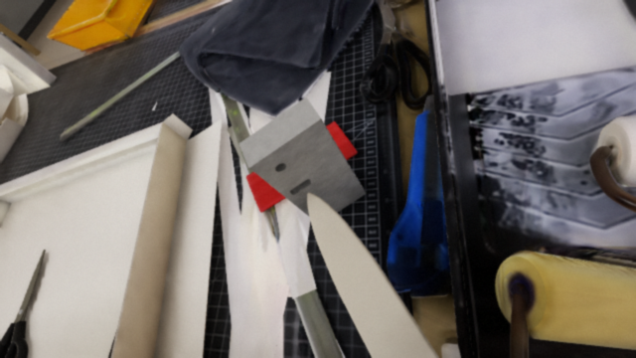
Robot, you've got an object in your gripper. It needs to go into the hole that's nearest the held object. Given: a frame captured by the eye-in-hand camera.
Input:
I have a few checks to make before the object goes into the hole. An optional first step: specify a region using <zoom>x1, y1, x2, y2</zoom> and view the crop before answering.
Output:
<zoom>250, 160, 370, 280</zoom>
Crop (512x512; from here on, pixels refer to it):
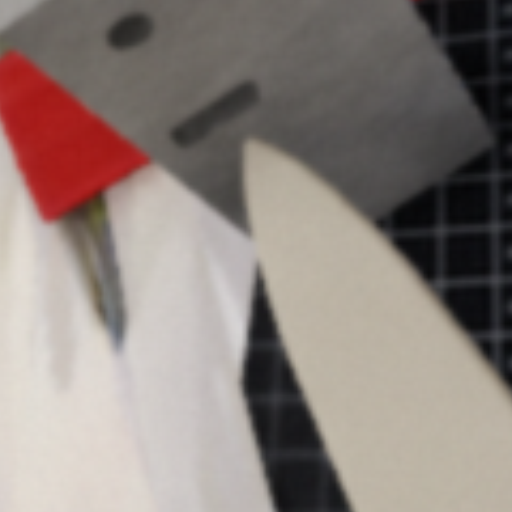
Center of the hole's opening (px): (217, 114)
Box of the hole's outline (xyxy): [170, 81, 263, 146]
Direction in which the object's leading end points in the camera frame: [-0.41, -0.66, 0.63]
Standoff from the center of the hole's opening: 4.1 mm
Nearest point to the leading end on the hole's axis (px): (227, 134)
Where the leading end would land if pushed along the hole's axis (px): (241, 120)
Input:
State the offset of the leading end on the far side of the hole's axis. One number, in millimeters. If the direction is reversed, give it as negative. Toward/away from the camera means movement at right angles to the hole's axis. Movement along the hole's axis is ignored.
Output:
+4.6
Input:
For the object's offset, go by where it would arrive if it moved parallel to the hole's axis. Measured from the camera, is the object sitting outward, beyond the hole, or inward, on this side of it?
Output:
Outward
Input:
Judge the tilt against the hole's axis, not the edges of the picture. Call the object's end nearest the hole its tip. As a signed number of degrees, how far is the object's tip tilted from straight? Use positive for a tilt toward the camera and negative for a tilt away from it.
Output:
-5°
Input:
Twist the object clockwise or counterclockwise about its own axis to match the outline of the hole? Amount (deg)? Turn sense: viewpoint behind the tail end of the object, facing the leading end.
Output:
2° clockwise
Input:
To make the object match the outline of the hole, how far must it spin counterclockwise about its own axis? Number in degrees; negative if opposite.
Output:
-2
